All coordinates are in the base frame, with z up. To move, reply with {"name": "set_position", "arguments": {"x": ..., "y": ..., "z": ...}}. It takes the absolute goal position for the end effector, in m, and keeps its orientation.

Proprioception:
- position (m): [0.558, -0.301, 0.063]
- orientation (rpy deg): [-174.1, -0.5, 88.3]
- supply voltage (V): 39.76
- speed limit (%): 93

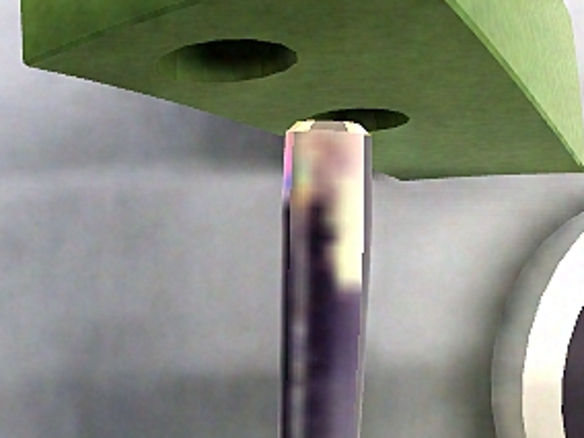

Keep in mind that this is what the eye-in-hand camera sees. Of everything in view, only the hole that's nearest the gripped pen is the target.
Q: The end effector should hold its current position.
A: {"name": "set_position", "arguments": {"x": 0.558, "y": -0.301, "z": 0.063}}
